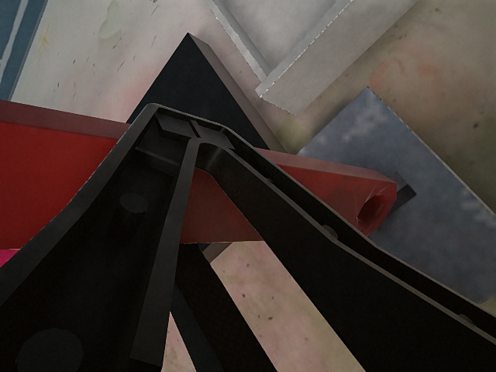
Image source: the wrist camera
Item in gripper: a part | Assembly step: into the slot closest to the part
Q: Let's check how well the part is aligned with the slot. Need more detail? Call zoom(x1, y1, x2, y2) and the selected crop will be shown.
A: zoom(300, 140, 450, 290)
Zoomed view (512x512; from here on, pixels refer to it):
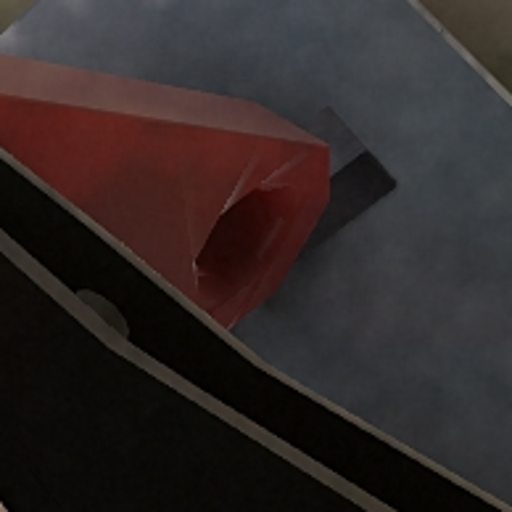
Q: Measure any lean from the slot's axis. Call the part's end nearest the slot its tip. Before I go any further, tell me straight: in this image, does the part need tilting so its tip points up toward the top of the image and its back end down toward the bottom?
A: No
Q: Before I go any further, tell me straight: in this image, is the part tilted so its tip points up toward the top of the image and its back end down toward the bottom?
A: Yes
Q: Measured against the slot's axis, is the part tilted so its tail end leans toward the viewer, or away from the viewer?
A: Away
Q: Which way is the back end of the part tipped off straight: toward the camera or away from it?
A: The back end is tipped away from the camera.
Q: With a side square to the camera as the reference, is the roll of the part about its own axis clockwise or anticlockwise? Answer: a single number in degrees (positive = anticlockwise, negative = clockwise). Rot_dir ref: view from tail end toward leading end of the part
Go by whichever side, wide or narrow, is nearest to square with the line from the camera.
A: -27
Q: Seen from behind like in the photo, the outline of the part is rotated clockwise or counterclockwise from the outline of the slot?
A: counterclockwise
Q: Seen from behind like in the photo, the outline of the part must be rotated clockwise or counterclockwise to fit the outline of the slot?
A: clockwise
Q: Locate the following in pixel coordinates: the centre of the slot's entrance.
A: [273, 213]
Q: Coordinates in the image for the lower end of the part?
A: [267, 220]
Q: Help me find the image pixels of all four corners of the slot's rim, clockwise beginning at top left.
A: [161, 238], [328, 104], [399, 184], [220, 318]
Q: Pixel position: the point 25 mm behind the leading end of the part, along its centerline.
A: [102, 207]
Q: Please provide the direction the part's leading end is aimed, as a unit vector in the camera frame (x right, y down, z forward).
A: [0.78, 0.07, 0.62]
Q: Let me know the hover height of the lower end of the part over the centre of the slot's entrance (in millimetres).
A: 2 mm
